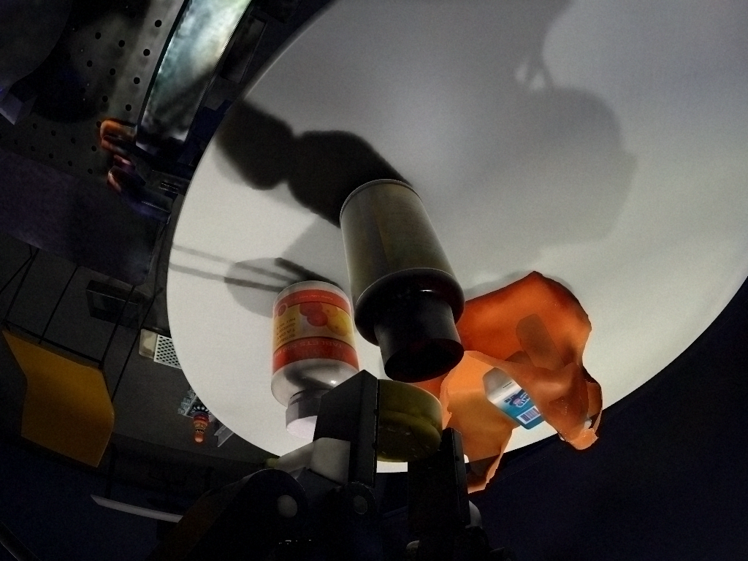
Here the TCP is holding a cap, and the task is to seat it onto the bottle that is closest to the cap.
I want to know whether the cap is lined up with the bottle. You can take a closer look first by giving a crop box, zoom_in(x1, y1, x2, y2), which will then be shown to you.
zoom_in(240, 240, 520, 520)
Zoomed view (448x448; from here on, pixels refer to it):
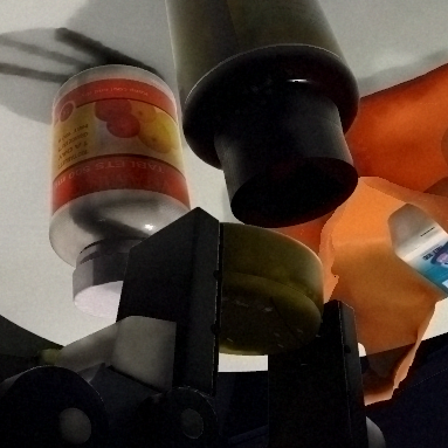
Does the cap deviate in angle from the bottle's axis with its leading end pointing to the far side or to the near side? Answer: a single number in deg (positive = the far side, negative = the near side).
6
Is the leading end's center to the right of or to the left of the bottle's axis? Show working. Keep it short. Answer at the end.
Leading end at [235, 267], bottle at [295, 195]
Gap along the axis ≈ 16.9 mm
Pushed straight on, it lands at [223, 205]
Its miss has a component of 72.4 px left
Scale that way ≈ 4.07 px/mm
Offset = 72.4 / 4.07 = 17.8 mm
Answer: Left
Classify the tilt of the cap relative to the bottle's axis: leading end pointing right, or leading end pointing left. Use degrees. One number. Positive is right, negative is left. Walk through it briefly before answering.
Leading end at [235, 267]
10 mm back along its center line: [229, 307]
If it were straight, that would be at [243, 307]
The difference has a component of 13.1 px left
At about 4.55 px/mm, that's 13.1 / 4.55 = 2.9 mm
Its back end leans asin(2.9 / 10) = 17° that way, so its leading end points right
Answer: 17
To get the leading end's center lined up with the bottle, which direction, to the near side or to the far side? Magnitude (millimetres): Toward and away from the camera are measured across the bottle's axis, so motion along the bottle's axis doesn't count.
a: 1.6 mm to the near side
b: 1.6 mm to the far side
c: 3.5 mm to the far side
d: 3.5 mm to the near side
c
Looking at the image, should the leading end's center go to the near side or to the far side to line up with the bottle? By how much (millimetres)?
Far side, 3.5 mm
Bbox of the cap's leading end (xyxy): [149, 222, 323, 303]
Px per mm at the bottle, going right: 4.0
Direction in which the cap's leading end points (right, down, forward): [0.15, -0.67, 0.73]
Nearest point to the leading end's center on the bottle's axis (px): [312, 255]
